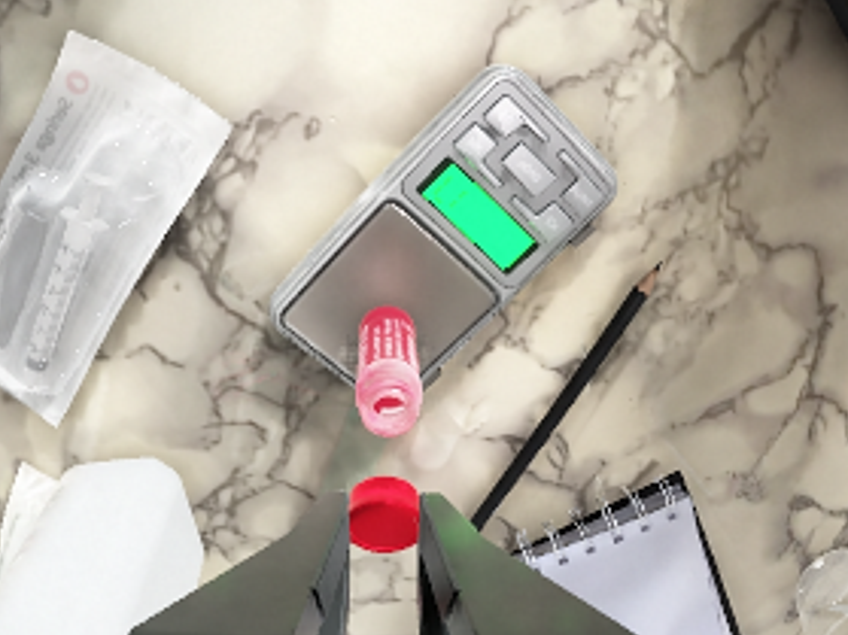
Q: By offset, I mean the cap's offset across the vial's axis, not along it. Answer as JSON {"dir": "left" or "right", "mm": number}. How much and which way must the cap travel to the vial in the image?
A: {"dir": "right", "mm": 1.7}
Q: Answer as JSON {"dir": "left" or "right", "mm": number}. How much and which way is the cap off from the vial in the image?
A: {"dir": "left", "mm": 1.7}
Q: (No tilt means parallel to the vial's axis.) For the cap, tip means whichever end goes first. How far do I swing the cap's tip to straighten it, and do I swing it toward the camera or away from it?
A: 14°, away from the camera
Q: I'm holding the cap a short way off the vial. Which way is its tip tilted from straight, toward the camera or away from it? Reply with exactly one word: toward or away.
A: toward
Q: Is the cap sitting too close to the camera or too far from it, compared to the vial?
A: Too far
